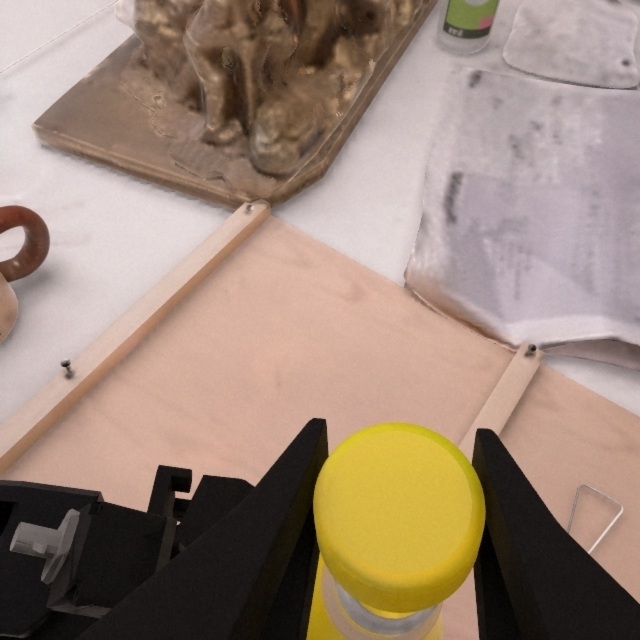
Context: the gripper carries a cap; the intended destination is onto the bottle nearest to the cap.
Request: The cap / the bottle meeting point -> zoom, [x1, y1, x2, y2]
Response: [220, 340, 520, 640]
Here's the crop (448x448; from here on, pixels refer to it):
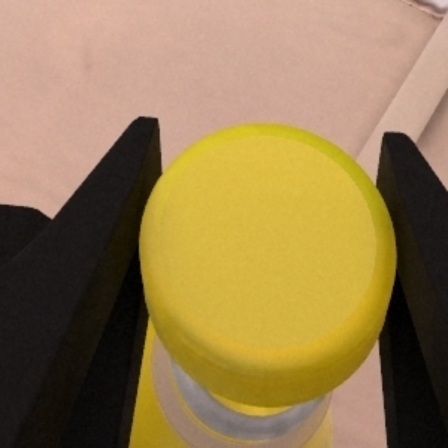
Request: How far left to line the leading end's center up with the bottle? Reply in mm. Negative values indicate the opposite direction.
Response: -3.2
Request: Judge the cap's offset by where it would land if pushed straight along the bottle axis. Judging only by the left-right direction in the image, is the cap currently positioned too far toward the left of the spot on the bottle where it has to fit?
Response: Yes
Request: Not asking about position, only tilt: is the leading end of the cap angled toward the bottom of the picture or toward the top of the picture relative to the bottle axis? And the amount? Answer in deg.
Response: 0°
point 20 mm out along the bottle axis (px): [271, 311]
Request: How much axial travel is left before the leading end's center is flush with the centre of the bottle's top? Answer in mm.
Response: Can't tell exactly when looking along the axis: probably 25 to 42 mm. A side view would help.
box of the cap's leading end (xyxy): [145, 166, 385, 409]
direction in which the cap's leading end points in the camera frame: [0.09, 0.56, 0.83]
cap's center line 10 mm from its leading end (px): [265, 256]
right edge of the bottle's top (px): [332, 342]
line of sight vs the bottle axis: 14°
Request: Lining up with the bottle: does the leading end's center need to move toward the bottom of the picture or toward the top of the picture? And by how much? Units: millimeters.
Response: 0.3 mm down
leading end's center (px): [263, 278]
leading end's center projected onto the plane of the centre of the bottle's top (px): [234, 339]
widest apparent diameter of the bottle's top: 166 px
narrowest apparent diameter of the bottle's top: 151 px
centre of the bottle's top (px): [254, 342]
